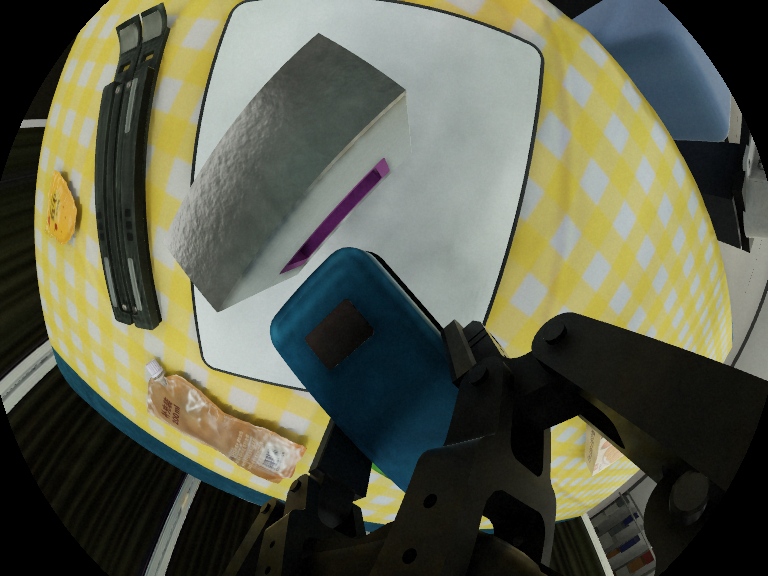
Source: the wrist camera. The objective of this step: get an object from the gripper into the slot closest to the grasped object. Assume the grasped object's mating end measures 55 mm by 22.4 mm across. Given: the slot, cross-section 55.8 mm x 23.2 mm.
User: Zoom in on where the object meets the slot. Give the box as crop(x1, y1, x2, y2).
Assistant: crop(100, 130, 490, 520)
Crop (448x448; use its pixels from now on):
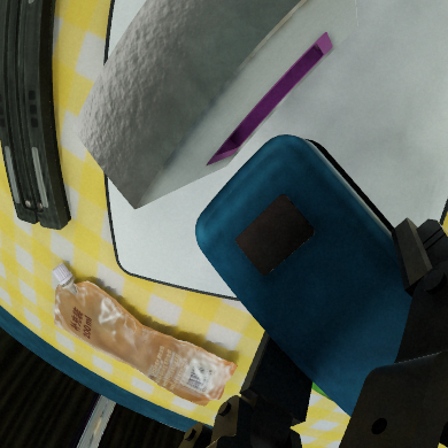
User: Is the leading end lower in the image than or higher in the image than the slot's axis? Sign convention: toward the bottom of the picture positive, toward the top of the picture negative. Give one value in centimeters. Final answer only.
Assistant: 2.7
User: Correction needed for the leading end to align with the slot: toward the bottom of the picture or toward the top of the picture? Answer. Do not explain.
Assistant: up
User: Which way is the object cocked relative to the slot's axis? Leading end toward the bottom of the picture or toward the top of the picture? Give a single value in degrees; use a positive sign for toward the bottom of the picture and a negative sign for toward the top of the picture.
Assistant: -5.1
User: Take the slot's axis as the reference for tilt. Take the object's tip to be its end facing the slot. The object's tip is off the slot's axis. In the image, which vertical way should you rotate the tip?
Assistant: Down
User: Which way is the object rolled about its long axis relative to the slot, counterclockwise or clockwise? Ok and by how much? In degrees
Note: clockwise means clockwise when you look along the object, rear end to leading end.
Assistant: clockwise, 0.4°
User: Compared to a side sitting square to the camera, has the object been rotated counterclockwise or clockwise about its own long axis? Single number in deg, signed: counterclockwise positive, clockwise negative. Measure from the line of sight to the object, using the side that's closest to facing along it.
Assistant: 25.2
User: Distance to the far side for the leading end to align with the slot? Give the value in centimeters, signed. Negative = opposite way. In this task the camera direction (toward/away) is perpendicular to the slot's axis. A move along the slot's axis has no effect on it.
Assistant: 0.8
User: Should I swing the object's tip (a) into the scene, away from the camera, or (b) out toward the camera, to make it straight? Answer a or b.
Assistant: b
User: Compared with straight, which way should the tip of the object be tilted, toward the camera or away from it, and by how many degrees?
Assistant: Toward the camera, 12.3°
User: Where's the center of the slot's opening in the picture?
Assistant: [270, 101]
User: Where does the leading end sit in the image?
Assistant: [244, 177]
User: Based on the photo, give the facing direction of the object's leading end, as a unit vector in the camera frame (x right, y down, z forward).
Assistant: [-0.65, -0.75, 0.14]
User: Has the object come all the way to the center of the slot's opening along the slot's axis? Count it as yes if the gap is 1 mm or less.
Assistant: no
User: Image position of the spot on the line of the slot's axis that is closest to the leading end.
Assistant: [297, 127]
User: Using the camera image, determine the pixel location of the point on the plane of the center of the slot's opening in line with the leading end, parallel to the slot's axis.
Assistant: [216, 149]
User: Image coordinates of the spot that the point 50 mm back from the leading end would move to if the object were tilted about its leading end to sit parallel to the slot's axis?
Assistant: [342, 272]
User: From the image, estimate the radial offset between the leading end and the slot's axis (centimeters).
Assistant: 2.8 cm
